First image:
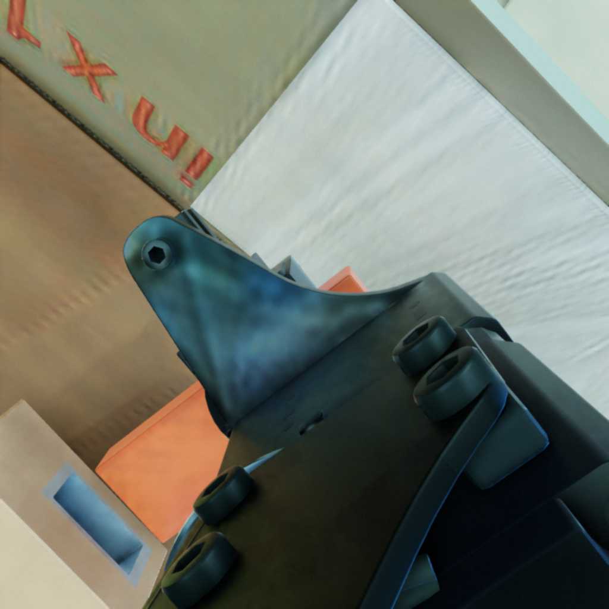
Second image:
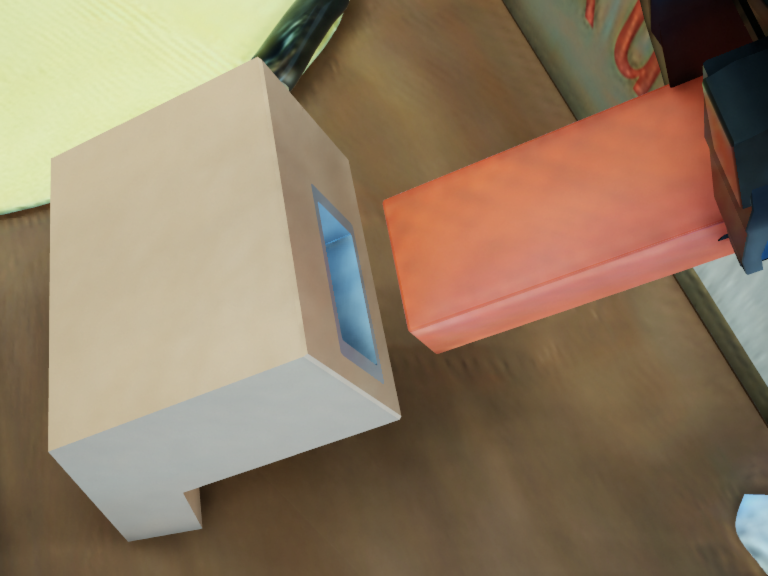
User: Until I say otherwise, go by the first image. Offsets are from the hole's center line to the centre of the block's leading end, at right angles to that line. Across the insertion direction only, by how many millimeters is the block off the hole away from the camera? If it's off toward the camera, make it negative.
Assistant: +4 mm

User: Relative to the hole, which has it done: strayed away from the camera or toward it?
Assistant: away
